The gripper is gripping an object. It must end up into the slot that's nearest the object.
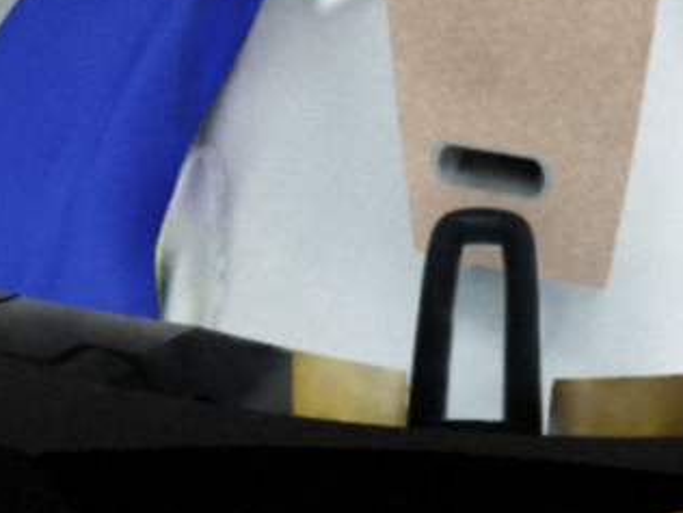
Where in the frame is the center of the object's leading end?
(483,212)
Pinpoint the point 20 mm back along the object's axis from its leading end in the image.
(479,312)
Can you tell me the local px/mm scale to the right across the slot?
4.9
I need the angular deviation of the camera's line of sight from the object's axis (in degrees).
55.2
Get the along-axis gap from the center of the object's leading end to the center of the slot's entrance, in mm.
17.5
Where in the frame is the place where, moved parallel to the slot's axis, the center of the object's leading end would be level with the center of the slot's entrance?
(507,151)
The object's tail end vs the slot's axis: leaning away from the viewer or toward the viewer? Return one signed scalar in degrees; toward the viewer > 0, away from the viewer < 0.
-5.9
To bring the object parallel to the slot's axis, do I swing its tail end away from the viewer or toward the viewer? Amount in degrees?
5.9° toward
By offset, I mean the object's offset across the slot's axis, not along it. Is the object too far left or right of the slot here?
right
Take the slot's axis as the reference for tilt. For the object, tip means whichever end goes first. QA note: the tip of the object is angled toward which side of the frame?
Left
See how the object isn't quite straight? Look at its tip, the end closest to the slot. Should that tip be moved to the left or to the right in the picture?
Right
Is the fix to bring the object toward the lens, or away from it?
Away from the lens, 6.8 mm.
